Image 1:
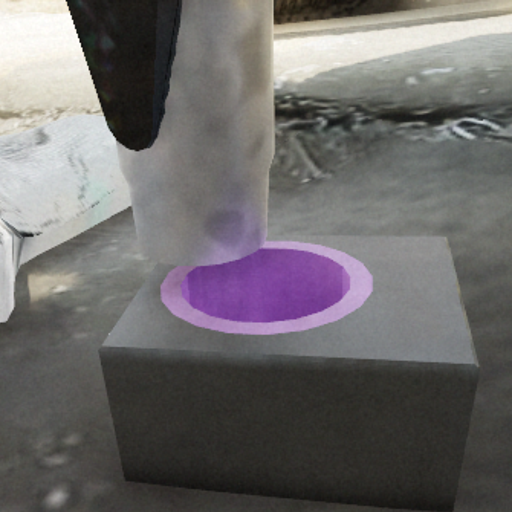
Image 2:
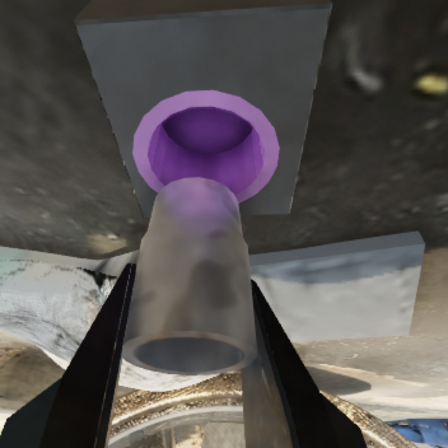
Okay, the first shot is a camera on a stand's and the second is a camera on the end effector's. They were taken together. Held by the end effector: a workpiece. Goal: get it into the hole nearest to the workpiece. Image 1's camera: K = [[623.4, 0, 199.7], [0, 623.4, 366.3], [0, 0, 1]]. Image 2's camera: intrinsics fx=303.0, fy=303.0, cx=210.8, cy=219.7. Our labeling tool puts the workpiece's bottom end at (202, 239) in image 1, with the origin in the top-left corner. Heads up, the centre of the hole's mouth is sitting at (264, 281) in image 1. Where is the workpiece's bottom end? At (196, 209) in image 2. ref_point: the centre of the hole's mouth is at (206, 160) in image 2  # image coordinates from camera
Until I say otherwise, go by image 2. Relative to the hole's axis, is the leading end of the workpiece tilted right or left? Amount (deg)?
1° left
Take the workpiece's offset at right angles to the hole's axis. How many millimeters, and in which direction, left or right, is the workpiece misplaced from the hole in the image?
1.8 mm, left
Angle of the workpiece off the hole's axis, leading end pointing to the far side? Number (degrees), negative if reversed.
1
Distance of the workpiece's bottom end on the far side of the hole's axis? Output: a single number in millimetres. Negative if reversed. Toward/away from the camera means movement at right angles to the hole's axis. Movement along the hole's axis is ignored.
12.3
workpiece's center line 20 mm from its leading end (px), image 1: (194, 128)
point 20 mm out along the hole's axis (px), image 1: (261, 172)
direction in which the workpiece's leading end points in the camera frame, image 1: [0.07, 0.83, 0.56]
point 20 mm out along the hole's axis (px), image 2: (203, 216)
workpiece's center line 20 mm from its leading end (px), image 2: (193, 269)
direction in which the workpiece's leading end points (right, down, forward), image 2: [0.01, -0.75, 0.66]
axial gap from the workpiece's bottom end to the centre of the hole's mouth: 6.8 mm
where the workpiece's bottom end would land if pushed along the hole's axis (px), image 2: (197, 192)
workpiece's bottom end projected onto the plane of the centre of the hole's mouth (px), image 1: (205, 272)
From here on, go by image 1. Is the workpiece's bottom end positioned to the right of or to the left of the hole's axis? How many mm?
11.0 mm left
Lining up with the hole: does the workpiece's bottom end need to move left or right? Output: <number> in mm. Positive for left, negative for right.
-11.0
